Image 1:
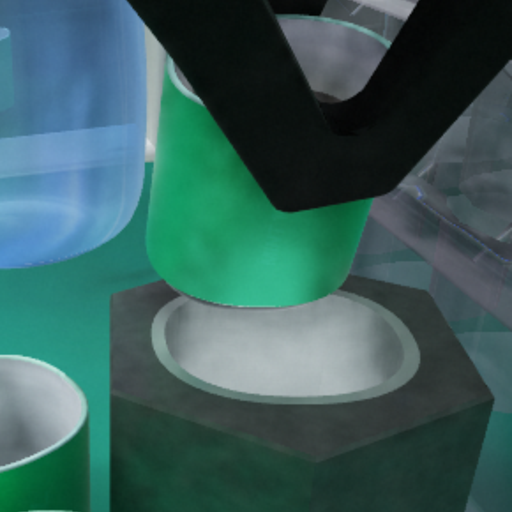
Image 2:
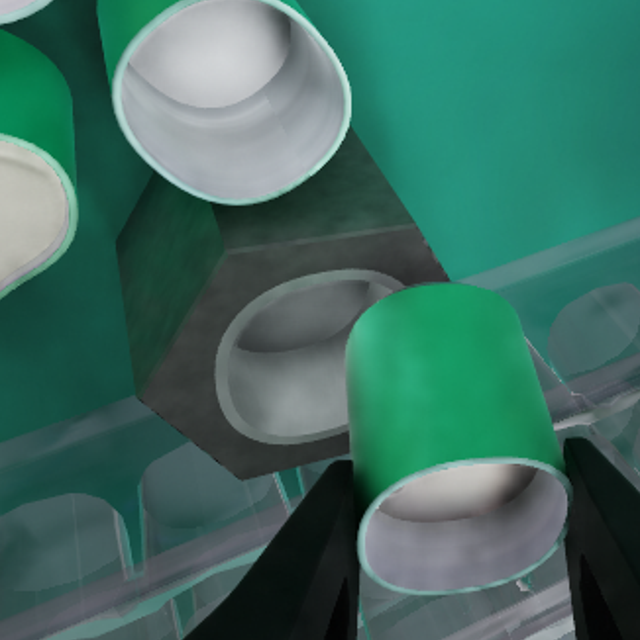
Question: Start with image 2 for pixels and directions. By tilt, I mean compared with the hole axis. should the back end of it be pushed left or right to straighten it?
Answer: right
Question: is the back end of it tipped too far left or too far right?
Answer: left
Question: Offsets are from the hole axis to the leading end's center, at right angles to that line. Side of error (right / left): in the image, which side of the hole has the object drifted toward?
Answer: Right
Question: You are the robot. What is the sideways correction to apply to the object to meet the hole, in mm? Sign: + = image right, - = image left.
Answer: -17.1 mm
